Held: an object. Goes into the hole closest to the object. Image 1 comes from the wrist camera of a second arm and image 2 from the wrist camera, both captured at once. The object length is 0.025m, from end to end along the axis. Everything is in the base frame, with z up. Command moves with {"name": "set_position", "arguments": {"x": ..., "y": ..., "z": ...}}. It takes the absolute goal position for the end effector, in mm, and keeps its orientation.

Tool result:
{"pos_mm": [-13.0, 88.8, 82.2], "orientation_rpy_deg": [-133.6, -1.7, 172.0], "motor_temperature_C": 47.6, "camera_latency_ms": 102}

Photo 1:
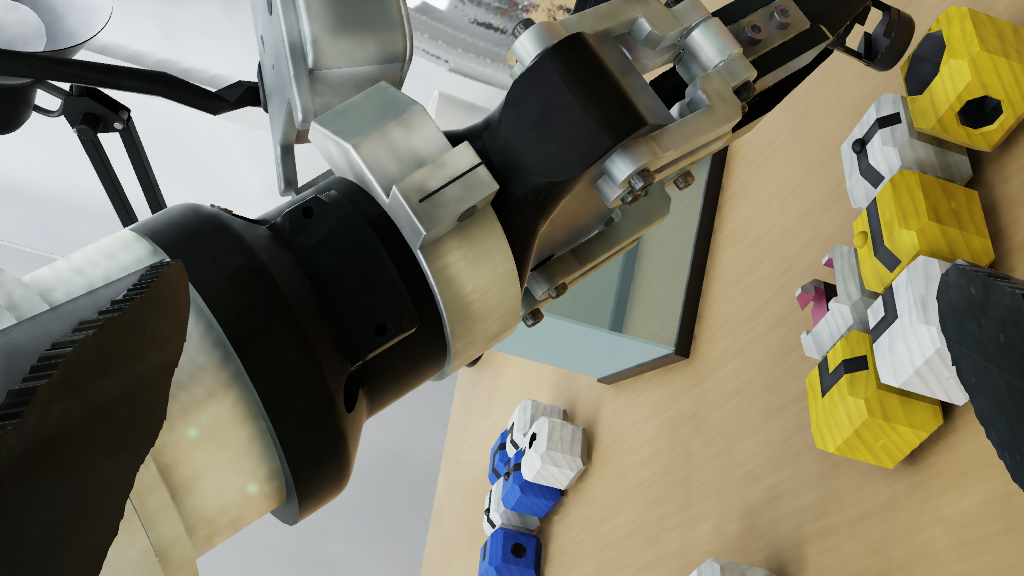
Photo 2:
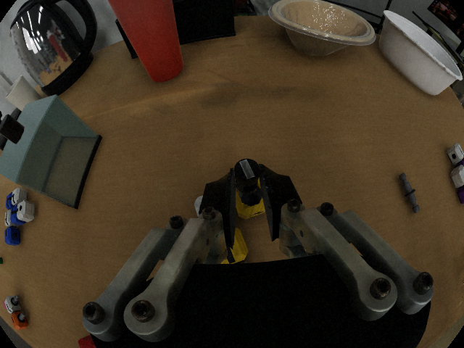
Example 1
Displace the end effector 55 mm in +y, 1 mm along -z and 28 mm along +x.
{"name": "set_position", "arguments": {"x": 15.0, "y": 143.8, "z": 81.2}}
